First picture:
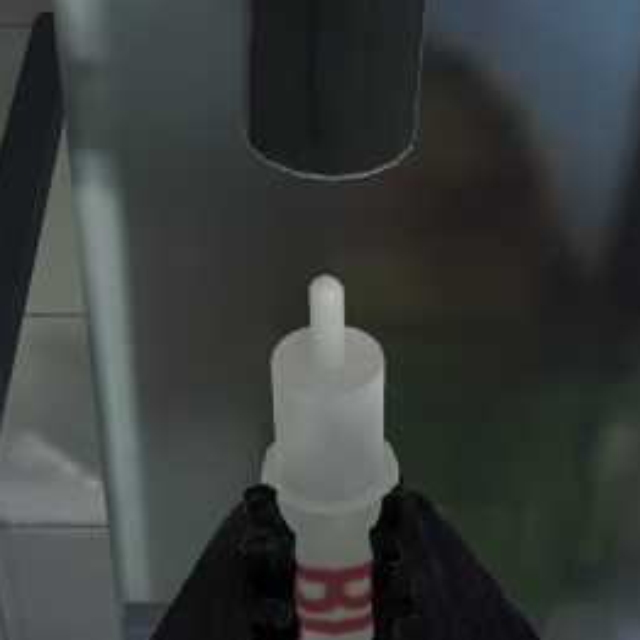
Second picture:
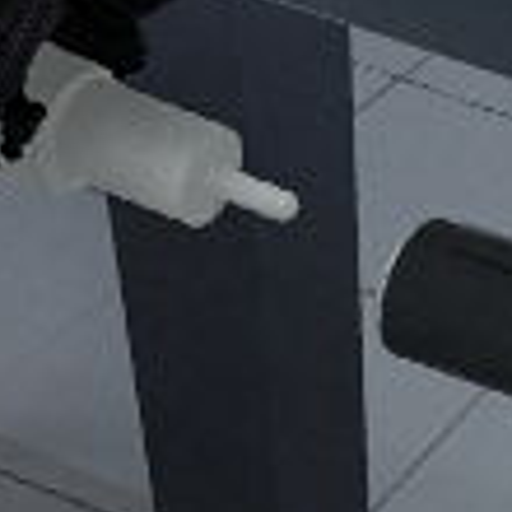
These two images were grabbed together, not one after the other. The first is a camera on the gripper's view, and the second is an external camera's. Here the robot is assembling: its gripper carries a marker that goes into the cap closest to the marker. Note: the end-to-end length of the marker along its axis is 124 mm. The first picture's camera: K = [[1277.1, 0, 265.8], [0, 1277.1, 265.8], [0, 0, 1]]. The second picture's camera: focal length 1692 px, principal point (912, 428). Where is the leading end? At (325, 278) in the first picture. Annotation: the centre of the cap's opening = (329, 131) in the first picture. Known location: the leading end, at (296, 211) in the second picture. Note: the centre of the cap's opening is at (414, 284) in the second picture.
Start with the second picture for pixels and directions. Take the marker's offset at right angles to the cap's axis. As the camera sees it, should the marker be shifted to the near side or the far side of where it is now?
the far side

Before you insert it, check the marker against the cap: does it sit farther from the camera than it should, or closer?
Closer

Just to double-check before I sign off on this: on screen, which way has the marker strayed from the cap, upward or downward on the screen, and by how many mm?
Upward, 2.0 mm

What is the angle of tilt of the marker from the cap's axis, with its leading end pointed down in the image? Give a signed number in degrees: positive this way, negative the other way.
2

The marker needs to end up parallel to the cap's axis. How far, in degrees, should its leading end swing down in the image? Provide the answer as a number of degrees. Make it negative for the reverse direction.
-2

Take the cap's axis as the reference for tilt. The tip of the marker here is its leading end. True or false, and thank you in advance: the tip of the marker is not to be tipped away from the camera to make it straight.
True

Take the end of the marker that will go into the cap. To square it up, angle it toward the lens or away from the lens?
Toward the lens
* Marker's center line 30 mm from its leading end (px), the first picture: (333, 596)
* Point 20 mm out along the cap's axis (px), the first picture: (317, 367)
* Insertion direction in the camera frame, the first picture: [0.01, -0.76, -0.65]
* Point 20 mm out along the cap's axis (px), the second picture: (169, 196)
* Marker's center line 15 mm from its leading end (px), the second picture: (103, 134)
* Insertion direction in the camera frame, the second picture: [0.93, 0.33, -0.14]
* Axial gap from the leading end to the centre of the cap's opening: 9.3 mm
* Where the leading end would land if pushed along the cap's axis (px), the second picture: (413, 253)
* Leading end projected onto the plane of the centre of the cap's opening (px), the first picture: (331, 158)

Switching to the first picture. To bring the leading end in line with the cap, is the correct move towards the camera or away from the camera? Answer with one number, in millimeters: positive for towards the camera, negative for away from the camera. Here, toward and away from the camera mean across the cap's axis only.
-2.7

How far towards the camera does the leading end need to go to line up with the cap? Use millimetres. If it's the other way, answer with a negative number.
-2.7
